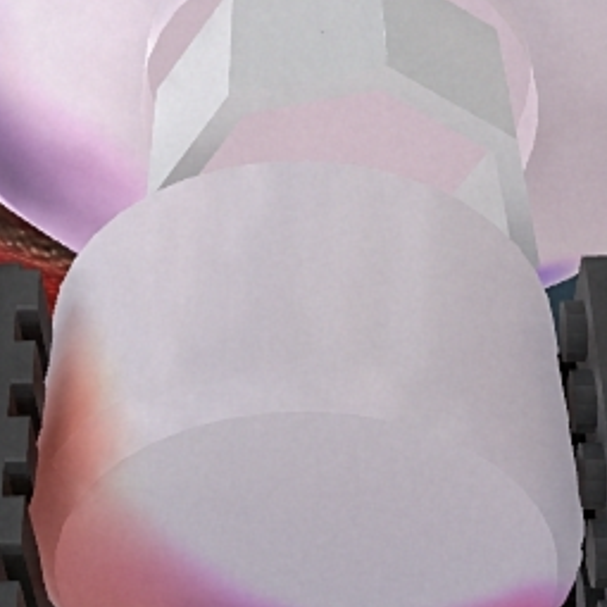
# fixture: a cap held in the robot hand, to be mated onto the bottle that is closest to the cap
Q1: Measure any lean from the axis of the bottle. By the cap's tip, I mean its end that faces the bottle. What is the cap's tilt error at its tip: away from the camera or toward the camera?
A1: The tip is off by 5.8° toward the camera.
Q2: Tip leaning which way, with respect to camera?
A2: Toward the camera.
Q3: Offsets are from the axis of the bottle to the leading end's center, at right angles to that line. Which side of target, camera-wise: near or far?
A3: Far.
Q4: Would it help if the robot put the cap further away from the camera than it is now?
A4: No
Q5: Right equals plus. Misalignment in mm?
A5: -2 mm
